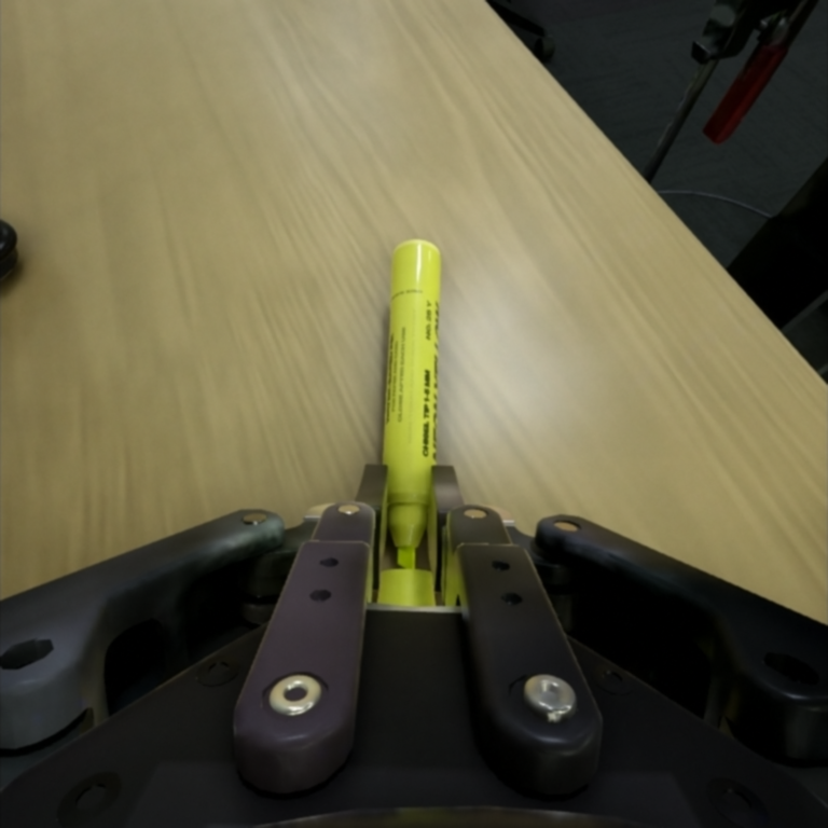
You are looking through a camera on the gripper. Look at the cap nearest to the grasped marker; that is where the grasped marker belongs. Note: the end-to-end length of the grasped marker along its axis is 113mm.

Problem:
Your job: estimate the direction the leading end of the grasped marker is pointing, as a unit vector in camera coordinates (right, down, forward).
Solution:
[-0.03, 0.94, -0.33]

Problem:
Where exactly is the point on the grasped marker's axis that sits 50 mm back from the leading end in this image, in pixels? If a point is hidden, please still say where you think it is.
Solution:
(414, 412)

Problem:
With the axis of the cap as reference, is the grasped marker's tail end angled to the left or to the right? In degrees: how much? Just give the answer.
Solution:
Right, 1°

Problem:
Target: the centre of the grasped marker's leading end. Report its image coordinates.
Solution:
(408, 572)

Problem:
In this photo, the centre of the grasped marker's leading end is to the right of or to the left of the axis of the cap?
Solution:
Right

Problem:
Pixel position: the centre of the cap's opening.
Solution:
(406, 573)

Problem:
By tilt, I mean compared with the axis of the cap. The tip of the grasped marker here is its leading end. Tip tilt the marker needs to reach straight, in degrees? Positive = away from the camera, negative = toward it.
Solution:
-7°

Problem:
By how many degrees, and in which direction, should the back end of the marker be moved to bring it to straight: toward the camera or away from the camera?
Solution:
7°, away from the camera

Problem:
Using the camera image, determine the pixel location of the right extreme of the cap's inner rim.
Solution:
(429, 573)

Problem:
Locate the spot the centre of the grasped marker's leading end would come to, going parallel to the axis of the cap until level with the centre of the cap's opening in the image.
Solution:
(408, 575)
